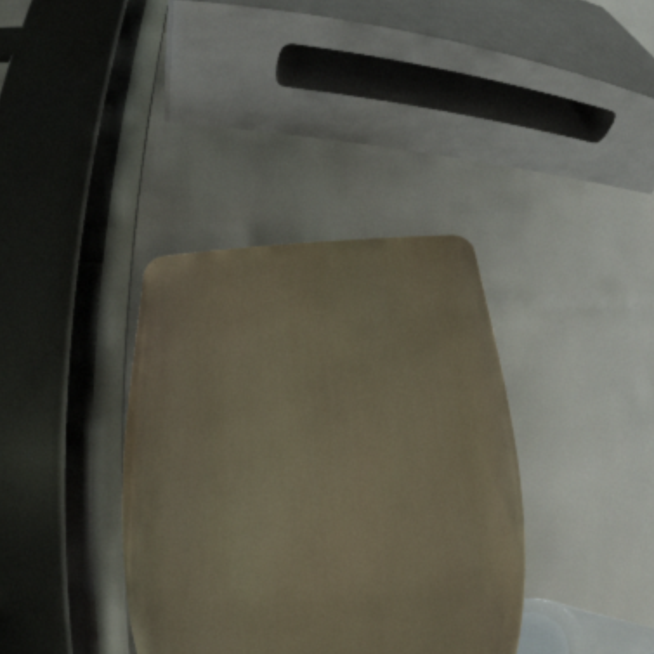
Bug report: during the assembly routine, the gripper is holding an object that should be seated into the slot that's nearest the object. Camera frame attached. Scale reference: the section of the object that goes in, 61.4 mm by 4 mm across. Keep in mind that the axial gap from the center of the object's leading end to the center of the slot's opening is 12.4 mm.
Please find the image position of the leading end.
(306, 243)
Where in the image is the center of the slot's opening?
(465, 95)
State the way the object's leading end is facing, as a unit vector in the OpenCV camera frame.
[-0.04, -0.87, 0.49]
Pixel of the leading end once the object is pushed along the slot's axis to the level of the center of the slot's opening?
(304, 196)
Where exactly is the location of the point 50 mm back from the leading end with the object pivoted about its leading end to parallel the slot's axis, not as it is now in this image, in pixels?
(320, 532)
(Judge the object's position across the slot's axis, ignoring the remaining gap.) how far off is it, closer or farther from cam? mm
farther, 15 mm
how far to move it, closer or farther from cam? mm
closer, 15 mm
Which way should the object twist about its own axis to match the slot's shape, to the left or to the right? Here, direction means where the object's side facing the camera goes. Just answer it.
right
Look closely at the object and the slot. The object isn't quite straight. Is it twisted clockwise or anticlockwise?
anticlockwise
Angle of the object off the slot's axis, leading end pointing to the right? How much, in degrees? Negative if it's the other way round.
3
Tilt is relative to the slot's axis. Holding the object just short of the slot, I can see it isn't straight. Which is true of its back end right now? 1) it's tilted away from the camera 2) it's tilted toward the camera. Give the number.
1
